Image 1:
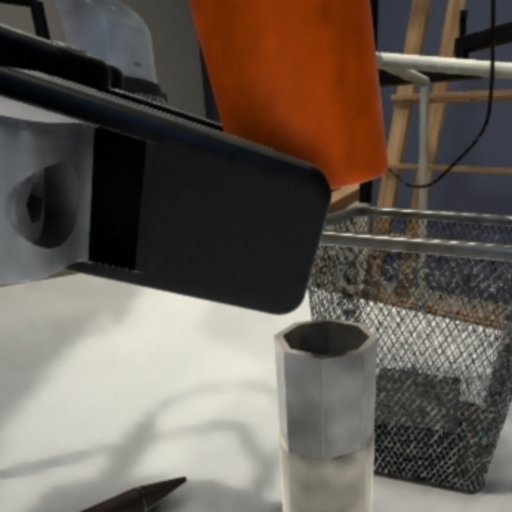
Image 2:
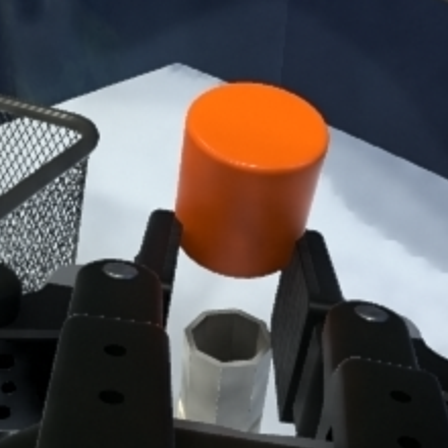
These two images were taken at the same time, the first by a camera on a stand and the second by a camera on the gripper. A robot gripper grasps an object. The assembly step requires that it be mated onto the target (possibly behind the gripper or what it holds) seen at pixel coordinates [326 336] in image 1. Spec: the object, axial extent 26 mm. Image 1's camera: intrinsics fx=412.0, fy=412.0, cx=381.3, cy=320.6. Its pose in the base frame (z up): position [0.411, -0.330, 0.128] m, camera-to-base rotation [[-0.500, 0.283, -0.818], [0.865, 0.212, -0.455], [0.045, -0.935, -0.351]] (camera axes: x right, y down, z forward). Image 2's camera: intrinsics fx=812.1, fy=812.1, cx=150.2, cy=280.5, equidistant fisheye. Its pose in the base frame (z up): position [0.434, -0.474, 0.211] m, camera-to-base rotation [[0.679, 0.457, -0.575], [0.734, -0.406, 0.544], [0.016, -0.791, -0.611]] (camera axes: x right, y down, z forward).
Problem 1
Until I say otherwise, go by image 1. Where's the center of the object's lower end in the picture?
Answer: [315, 182]
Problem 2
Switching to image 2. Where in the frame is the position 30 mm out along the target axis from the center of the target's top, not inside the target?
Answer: [241, 217]
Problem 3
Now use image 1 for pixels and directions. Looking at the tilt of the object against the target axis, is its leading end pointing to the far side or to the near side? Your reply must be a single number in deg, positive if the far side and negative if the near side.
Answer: 5
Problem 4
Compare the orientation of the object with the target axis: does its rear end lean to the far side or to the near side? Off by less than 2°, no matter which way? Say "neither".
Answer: Near side
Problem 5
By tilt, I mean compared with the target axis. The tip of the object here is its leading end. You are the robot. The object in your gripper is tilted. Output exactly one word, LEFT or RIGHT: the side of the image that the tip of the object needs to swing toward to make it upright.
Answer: LEFT
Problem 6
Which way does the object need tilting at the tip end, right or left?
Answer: Left
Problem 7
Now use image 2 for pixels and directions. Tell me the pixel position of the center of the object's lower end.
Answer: [237, 232]
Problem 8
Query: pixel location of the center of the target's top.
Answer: [229, 336]
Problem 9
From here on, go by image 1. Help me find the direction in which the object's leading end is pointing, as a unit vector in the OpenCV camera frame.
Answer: [0.12, 0.89, 0.44]
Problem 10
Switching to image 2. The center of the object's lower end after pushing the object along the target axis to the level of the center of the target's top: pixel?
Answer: [226, 341]
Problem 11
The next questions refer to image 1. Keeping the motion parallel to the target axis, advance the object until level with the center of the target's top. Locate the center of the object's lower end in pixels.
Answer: [317, 335]
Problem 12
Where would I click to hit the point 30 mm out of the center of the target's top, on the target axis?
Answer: [326, 165]
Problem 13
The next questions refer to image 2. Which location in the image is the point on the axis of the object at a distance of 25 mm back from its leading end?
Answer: [257, 128]
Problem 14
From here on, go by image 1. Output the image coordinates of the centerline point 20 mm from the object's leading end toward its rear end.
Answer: [288, 38]
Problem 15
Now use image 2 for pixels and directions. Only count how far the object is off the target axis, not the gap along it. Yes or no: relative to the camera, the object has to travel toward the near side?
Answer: No
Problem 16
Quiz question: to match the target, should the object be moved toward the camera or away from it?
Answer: Away from it
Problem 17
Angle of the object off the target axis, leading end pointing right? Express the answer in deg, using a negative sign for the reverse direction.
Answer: -4
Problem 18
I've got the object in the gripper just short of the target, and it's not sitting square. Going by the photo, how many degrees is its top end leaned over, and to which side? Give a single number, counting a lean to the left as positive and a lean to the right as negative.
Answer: -4°
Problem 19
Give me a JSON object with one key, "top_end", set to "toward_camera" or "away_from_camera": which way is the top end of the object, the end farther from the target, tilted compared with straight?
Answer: {"top_end": "toward_camera"}
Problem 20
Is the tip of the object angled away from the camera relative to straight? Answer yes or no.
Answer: yes
